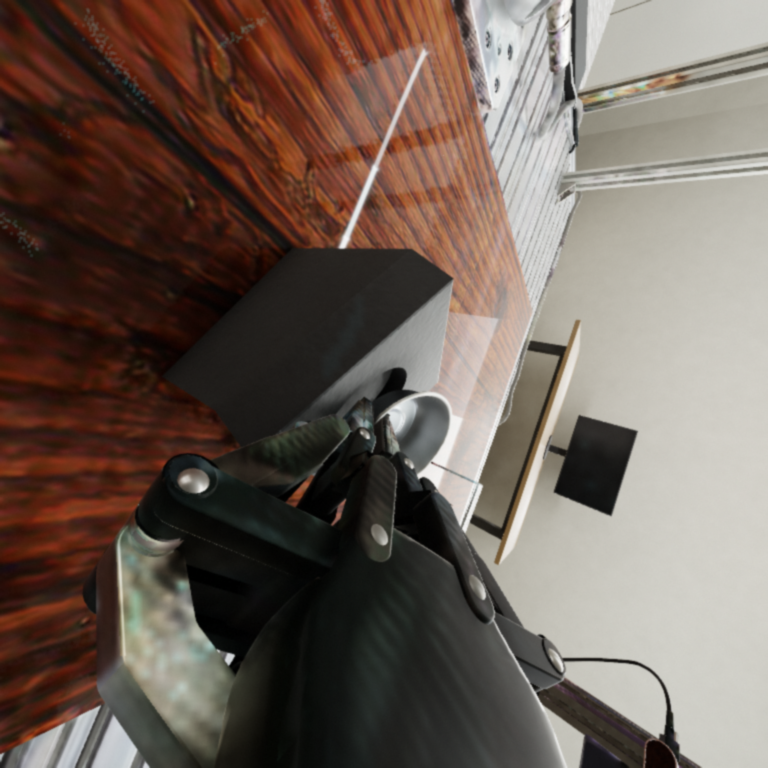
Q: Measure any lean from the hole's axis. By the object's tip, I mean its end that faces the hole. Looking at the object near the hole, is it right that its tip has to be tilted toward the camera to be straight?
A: Yes
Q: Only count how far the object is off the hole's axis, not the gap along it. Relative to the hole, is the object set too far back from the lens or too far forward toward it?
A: Too far back from the lens, 11.5 mm.
